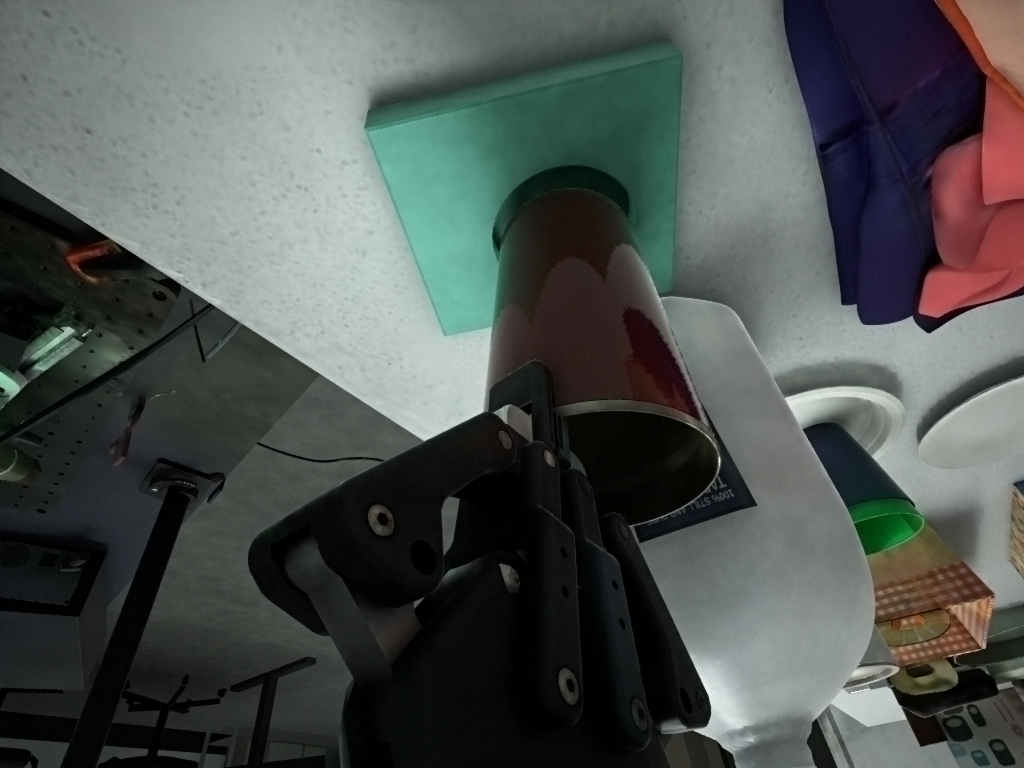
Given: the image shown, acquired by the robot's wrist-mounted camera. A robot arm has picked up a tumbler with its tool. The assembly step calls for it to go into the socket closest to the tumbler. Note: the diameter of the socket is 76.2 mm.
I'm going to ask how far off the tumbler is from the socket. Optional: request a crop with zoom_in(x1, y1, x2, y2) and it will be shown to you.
zoom_in(290, 20, 790, 520)
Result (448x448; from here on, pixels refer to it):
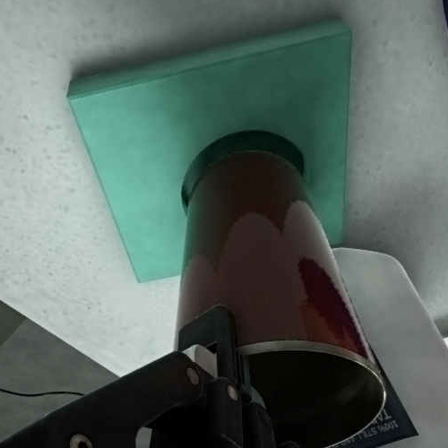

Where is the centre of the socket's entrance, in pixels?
(245, 192)

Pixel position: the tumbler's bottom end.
(246, 202)

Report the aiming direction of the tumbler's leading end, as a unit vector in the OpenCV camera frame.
[-0.02, -0.77, 0.63]

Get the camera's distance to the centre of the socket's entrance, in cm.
29.9 cm

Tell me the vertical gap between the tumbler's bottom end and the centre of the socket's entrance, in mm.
4.7

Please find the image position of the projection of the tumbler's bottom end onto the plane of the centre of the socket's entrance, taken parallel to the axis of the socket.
(245, 197)

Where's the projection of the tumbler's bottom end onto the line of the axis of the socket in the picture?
(246, 197)

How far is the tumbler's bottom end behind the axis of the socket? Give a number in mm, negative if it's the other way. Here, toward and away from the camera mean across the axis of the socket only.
+3.3

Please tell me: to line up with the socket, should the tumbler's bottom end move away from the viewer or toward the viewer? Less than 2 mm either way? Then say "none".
toward

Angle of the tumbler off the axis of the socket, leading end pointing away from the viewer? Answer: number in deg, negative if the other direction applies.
-1

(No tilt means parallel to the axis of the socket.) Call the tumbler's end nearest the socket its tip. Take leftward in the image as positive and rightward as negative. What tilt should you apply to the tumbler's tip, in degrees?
5°

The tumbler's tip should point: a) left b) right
a
